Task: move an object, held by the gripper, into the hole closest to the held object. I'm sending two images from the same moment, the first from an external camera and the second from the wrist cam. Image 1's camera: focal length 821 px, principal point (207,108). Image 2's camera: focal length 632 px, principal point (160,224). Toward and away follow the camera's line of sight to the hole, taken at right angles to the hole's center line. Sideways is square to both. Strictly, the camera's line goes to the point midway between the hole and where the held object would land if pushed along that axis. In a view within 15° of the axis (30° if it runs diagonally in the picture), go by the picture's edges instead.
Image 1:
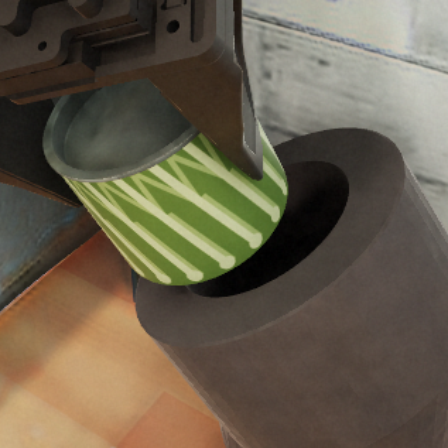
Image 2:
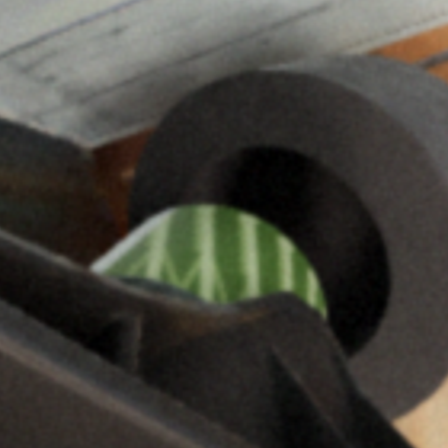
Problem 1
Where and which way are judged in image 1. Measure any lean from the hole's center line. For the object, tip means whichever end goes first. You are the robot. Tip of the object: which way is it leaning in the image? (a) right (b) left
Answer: b
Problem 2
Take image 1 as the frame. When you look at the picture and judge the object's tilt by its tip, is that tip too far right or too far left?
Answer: The tip is too far left.
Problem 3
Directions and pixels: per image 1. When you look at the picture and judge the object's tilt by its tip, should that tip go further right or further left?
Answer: The tip should go further right.
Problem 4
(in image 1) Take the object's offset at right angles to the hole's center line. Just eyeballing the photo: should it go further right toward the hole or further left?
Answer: It should go further right.
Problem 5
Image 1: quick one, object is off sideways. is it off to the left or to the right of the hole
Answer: to the left
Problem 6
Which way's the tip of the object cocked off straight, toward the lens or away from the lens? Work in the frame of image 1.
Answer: Away
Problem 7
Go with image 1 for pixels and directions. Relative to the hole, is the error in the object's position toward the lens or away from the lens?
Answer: Away from the lens
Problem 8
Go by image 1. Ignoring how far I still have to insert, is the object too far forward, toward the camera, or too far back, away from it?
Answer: It's too far back.
